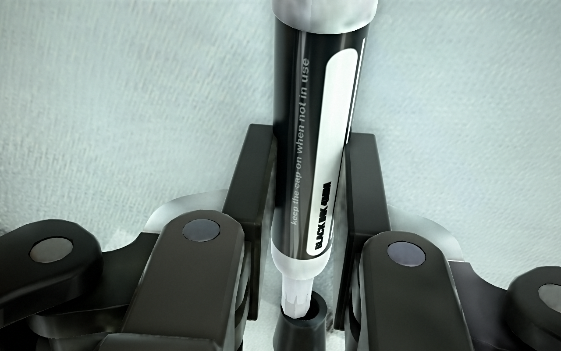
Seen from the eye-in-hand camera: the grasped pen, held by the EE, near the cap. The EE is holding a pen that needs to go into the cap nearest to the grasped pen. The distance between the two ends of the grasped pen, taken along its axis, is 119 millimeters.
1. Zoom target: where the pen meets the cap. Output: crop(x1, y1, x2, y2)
crop(230, 200, 380, 350)
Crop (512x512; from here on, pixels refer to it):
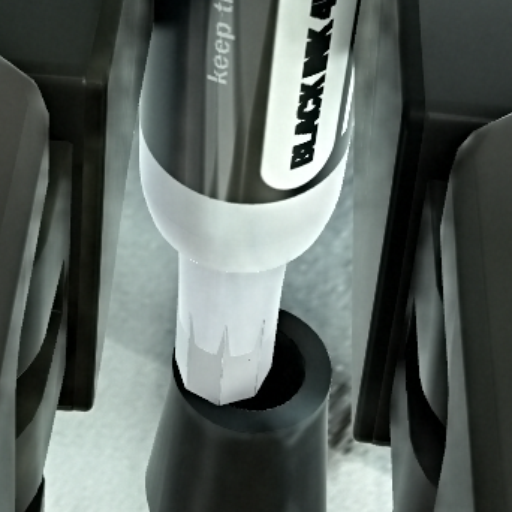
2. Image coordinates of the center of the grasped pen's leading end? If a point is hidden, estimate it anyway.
(223, 361)
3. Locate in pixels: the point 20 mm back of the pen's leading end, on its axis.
(233, 244)
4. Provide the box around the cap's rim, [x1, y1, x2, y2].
[199, 322, 304, 409]
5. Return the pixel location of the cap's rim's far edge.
(256, 322)
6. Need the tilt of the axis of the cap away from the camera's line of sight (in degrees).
38.2
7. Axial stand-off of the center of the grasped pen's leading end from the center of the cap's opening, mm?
1.4 mm
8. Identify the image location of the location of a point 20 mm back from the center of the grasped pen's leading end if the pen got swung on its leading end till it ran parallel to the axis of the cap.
(238, 215)
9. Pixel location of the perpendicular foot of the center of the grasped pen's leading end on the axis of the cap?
(253, 355)
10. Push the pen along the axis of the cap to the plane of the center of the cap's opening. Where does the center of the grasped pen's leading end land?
(222, 370)
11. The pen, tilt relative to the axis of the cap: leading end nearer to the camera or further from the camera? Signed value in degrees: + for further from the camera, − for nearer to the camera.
9.1
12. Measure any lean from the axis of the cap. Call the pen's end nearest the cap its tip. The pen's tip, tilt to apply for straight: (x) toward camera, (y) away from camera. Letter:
x
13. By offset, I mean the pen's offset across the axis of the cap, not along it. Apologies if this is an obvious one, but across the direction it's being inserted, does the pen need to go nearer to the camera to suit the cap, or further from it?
further
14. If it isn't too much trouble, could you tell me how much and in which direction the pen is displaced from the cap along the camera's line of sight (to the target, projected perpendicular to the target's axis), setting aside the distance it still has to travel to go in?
1.1 mm toward the camera
